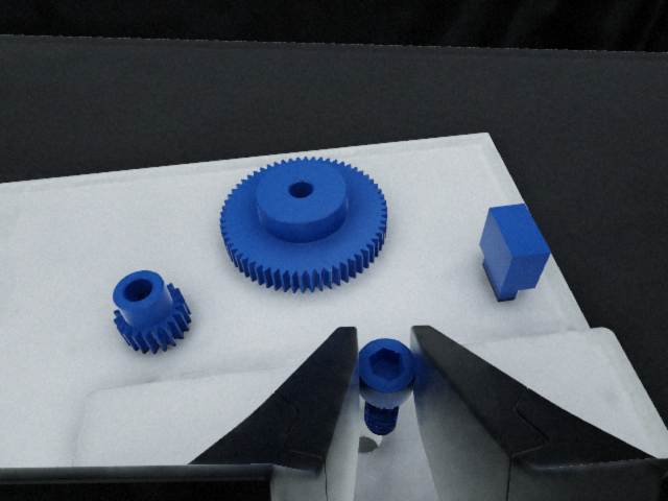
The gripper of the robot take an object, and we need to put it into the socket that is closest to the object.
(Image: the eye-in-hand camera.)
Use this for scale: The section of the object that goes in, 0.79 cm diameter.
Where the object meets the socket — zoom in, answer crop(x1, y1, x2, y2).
crop(310, 360, 450, 500)
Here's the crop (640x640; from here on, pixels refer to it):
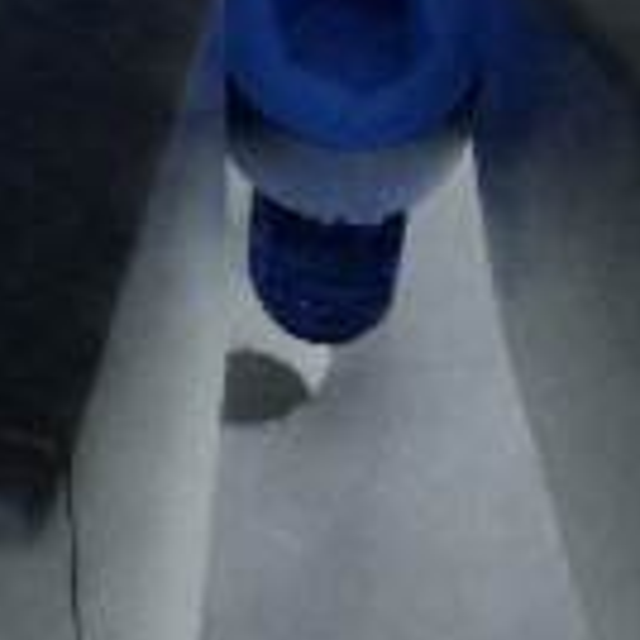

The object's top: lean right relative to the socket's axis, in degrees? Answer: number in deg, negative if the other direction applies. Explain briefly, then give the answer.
Lower end at (322, 271)
20 mm back along its center line: (340, 98)
If it were straight, that would be at (335, 103)
The difference has a component of 5.5 px right
At about 21.5 px/mm, that's 5.5 / 21.5 = 0.3 mm
Its top leans asin(0.3 / 20) = 1° that way, so its lower end points left
Answer: 1

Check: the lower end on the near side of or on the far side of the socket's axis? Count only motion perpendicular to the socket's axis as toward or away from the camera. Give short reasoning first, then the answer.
Lower end at (322, 271), socket at (247, 341)
Gap along the axis ≈ 8.0 mm
Pushed straight in, it lands at (318, 327)
Its miss has a component of 19.5 px to the far side
Scale that way ≈ 17.79 px/mm
Offset = 19.5 / 17.79 = 1.1 mm
Answer: far side
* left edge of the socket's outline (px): (166, 335)
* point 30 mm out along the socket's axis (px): (250, 99)
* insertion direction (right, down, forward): [0.04, 0.65, 0.76]
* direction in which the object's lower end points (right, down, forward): [0.03, 0.66, 0.75]
